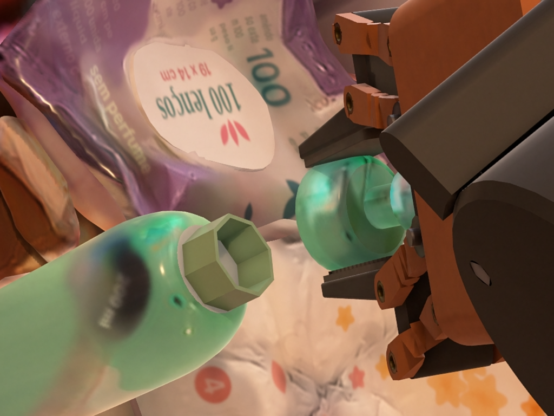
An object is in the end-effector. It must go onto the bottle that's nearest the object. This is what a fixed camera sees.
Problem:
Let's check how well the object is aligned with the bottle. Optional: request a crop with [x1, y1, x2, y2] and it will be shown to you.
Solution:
[140, 50, 480, 390]
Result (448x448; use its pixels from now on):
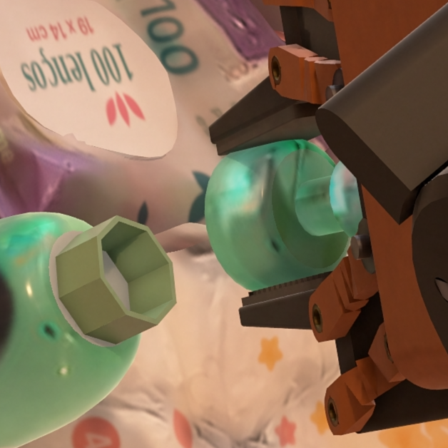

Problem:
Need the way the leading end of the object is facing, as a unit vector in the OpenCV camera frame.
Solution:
[-0.73, 0.16, 0.67]

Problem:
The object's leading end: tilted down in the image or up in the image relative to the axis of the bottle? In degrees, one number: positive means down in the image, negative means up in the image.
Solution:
-10.6

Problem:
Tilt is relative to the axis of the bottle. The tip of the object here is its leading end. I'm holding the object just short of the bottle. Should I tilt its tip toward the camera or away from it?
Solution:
Toward the camera.

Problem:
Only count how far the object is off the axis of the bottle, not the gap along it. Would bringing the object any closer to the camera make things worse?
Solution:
No

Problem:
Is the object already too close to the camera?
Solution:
No

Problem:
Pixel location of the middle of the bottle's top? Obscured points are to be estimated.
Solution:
(137, 269)

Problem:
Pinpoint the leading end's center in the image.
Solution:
(252, 221)
